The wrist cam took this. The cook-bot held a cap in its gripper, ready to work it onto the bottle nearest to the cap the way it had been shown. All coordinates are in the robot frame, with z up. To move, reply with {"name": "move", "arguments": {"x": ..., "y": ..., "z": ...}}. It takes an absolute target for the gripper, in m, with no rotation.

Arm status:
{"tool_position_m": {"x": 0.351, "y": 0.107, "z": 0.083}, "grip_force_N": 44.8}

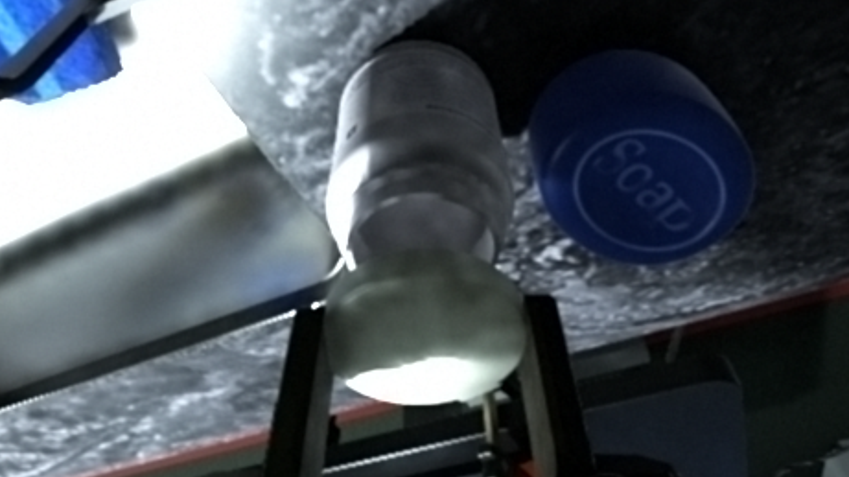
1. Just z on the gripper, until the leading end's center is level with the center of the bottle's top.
{"name": "move", "arguments": {"x": 0.351, "y": 0.107, "z": 0.064}}
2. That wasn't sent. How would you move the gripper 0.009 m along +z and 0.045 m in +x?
{"name": "move", "arguments": {"x": 0.396, "y": 0.107, "z": 0.092}}
